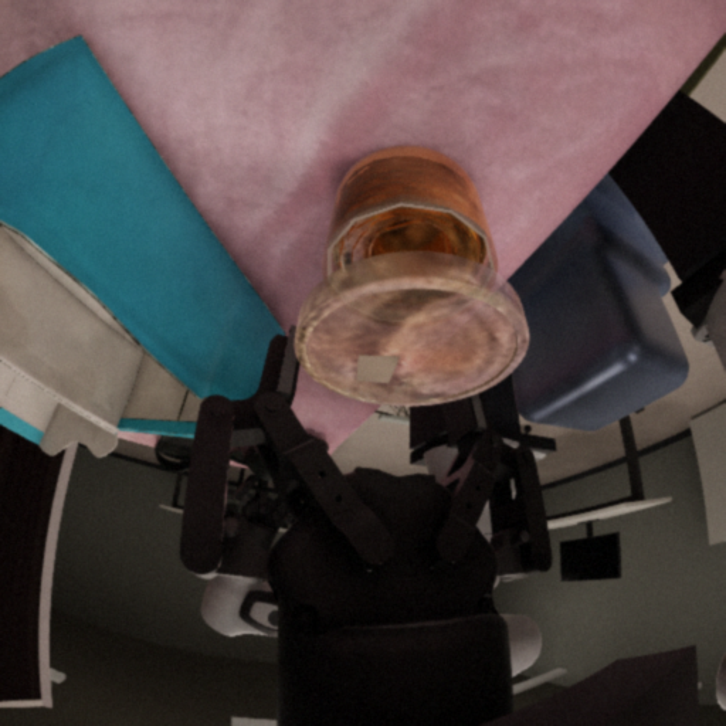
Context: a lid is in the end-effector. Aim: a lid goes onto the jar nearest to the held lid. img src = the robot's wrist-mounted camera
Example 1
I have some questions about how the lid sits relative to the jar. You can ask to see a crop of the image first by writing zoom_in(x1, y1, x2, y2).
zoom_in(210, 80, 600, 470)
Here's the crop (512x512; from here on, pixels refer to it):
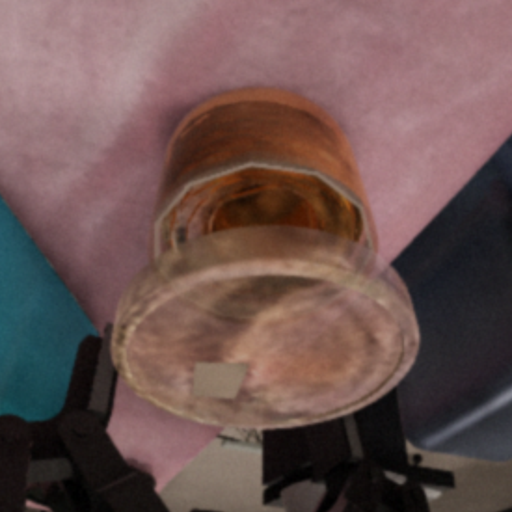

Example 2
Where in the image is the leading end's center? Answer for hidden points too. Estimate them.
(264, 337)

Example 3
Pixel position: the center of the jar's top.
(263, 254)

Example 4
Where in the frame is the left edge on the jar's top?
(154, 259)

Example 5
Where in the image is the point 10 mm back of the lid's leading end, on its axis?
(266, 365)

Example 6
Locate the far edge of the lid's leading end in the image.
(266, 403)

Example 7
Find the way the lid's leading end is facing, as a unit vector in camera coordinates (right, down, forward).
[0.04, -0.86, 0.50]

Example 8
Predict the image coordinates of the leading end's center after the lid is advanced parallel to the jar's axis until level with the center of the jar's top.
(261, 241)

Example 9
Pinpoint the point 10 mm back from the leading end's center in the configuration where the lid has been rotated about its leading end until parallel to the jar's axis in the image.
(265, 365)

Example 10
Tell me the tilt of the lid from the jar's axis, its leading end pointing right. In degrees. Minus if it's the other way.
-1.2

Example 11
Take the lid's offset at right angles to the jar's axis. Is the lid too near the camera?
Yes
